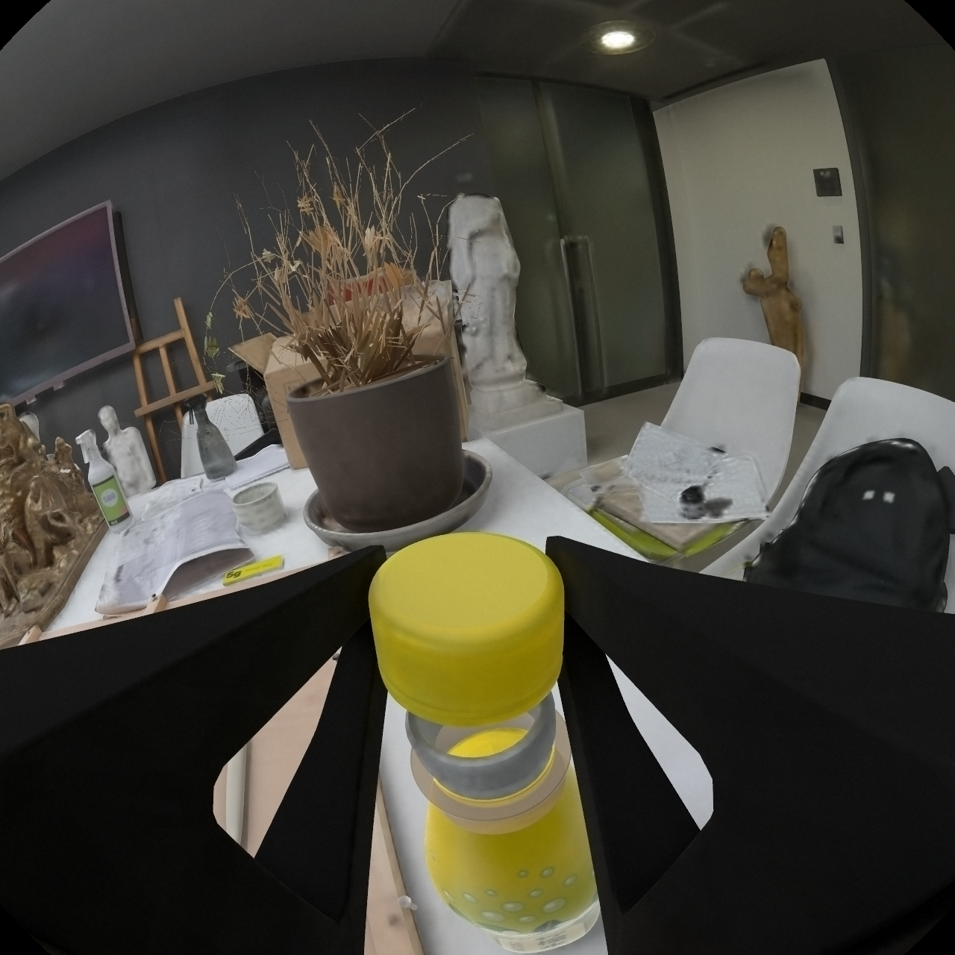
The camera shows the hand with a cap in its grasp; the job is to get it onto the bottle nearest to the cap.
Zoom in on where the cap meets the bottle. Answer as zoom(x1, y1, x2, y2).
zoom(330, 480, 640, 790)
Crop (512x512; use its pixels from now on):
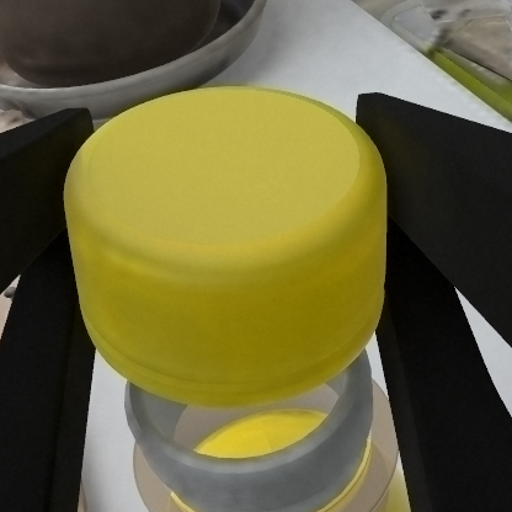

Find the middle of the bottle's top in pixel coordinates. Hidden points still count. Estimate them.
(243, 372)

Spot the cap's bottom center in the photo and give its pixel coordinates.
(232, 294)

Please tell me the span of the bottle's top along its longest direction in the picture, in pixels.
242

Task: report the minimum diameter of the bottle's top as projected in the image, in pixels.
186

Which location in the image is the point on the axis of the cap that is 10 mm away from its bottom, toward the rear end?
(227, 222)

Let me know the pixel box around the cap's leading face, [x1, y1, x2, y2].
[84, 204, 382, 413]

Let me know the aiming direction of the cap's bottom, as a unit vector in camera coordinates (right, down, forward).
[0.04, 0.93, 0.37]

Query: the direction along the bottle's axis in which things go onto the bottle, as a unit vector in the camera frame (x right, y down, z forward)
[0.16, 0.90, 0.41]

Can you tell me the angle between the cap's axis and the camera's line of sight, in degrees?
45

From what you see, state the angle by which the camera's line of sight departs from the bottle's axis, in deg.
37

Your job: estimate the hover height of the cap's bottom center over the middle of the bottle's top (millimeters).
7

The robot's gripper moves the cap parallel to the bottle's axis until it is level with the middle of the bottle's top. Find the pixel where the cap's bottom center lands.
(243, 336)

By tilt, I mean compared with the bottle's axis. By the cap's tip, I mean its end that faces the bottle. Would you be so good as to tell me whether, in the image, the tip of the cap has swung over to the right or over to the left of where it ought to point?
It has swung 7° over to the left.

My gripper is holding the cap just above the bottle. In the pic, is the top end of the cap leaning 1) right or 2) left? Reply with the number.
1

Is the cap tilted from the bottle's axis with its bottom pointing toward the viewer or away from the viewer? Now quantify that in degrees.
1° toward

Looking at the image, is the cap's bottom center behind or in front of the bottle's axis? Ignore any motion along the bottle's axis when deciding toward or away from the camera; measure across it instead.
Behind

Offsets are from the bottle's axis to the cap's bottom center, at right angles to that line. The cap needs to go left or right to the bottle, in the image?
Left

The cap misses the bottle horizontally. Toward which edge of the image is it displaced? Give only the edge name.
right
